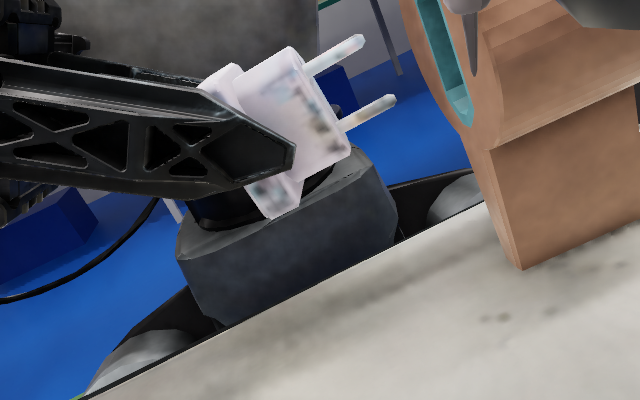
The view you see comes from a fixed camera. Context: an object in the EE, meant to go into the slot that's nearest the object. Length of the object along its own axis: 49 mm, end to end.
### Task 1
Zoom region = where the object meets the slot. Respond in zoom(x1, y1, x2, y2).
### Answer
zoom(120, 0, 480, 360)
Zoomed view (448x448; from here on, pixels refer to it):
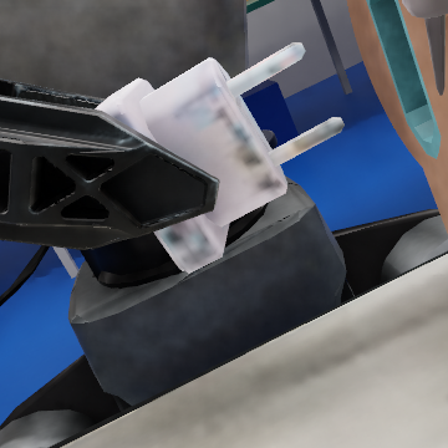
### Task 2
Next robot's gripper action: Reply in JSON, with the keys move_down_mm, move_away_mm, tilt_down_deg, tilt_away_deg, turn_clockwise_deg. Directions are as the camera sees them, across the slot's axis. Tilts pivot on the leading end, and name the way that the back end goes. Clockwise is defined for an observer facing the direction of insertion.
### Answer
{"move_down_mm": 2.7, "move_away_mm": -8.7, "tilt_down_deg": -4, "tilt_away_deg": -14, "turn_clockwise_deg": 0}
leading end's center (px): (323, 85)
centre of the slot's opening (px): (401, 63)
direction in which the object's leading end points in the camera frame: [0.86, -0.43, -0.27]
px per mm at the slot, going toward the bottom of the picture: 4.8
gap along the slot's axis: 15.1 mm
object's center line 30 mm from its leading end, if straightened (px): (201, 141)
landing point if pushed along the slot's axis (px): (385, 56)
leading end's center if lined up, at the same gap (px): (335, 93)
